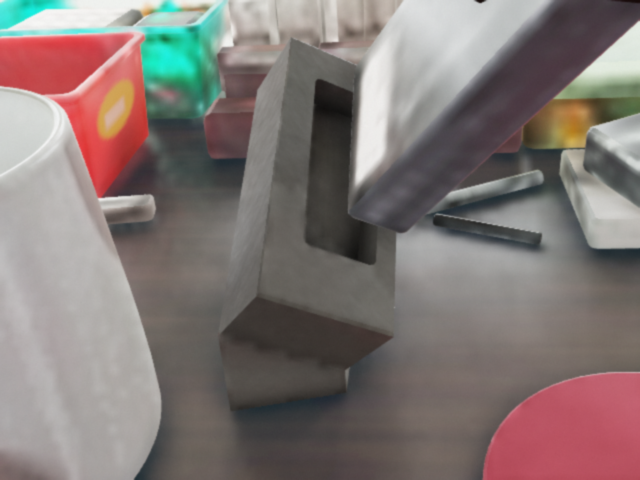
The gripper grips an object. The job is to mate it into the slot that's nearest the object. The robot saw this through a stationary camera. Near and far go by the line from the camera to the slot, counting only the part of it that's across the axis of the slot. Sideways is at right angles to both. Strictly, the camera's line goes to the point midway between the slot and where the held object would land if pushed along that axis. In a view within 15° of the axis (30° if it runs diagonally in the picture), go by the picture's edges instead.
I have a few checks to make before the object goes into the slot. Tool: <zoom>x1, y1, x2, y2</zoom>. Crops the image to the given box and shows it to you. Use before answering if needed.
<zoom>230, 0, 600, 370</zoom>
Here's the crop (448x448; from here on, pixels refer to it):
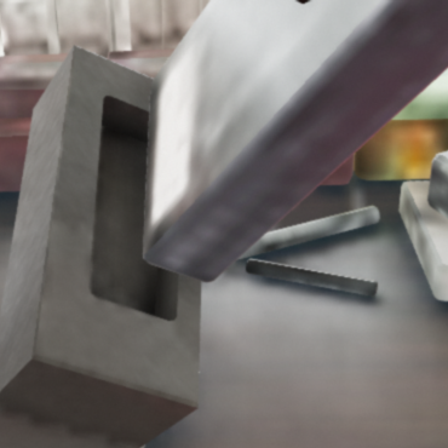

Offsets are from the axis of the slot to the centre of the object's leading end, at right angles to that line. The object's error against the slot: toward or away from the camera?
Away

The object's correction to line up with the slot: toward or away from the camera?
Toward

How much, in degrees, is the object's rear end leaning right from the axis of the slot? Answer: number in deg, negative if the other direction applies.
-1

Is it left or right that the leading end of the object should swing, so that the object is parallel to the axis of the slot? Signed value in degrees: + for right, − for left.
-1

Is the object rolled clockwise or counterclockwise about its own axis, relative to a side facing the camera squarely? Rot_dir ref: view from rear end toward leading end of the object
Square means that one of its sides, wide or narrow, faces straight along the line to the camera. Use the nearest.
Counterclockwise

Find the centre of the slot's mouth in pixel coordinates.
(138, 202)

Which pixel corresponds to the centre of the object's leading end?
(176, 180)

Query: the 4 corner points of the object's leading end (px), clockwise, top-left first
(148, 83), (212, 109), (208, 287), (135, 263)

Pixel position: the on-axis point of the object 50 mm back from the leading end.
(305, 33)

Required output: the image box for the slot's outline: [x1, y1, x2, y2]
[83, 93, 184, 323]

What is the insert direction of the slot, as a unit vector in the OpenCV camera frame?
[-0.45, 0.45, 0.77]

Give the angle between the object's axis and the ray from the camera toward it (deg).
47°

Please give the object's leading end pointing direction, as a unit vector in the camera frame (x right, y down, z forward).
[-0.43, 0.46, 0.78]

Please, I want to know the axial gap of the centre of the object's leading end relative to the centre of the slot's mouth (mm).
10.1 mm

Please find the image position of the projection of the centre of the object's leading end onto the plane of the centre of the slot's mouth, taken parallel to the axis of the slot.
(155, 203)
